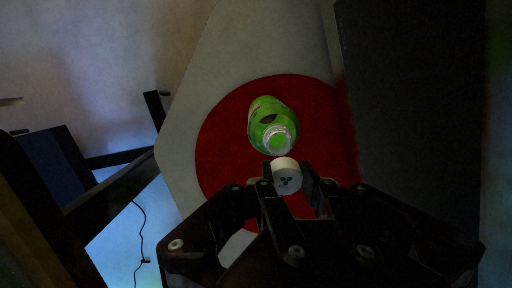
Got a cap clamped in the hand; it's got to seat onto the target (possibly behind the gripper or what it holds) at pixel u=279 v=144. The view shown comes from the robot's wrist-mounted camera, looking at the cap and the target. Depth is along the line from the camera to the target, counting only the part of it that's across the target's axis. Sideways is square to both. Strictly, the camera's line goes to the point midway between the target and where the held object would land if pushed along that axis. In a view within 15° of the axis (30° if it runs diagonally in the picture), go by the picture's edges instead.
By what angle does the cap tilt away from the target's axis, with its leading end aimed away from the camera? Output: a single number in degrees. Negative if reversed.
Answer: -9
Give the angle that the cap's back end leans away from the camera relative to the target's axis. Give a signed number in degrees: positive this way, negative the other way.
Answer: +9
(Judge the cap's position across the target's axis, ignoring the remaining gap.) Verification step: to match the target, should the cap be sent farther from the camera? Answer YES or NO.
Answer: NO
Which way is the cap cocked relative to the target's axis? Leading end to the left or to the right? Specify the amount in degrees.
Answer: Right, 4 degrees
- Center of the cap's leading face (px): (282, 170)
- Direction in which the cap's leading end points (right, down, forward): [-0.02, -0.47, 0.88]
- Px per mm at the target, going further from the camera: 1.0
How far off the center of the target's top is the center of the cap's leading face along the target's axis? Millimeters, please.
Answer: Unclear from this far: probably 3 to 24 mm. A closer look would settle it.
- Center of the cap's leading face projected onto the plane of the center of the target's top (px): (280, 161)
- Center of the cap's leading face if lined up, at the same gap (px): (282, 151)
